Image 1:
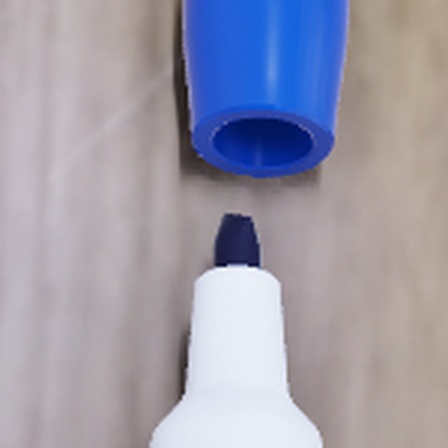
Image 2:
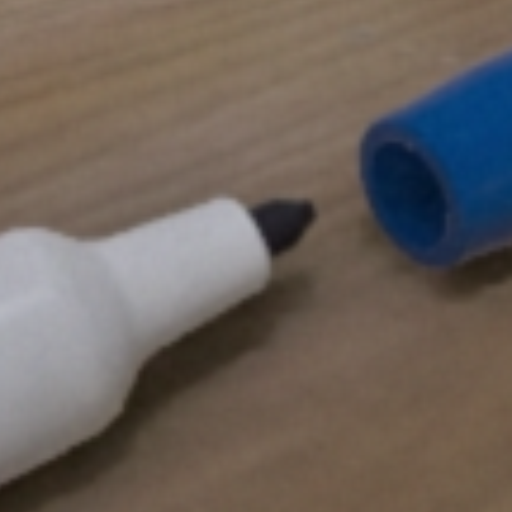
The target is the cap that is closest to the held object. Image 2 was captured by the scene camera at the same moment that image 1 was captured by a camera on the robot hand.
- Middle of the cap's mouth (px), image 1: (262, 144)
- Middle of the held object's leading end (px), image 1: (232, 207)
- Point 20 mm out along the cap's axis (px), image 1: (258, 320)
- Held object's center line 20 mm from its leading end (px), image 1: (231, 387)
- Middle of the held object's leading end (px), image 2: (321, 207)
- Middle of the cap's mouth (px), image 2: (406, 195)
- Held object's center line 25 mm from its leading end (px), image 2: (79, 320)
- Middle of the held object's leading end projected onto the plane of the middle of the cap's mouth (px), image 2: (386, 178)
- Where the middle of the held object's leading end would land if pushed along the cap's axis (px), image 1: (234, 142)
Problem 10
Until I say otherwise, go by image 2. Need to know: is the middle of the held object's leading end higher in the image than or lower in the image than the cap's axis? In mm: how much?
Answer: Higher, 2 mm
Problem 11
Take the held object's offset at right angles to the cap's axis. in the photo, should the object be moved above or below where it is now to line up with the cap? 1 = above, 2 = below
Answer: 2
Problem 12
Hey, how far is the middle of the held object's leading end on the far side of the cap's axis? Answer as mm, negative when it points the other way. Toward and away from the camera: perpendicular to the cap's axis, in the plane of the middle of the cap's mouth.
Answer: 2
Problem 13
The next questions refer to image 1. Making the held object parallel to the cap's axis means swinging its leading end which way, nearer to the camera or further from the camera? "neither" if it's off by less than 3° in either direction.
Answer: neither
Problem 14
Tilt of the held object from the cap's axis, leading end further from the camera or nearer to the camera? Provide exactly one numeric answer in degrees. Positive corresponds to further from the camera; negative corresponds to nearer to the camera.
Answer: -1
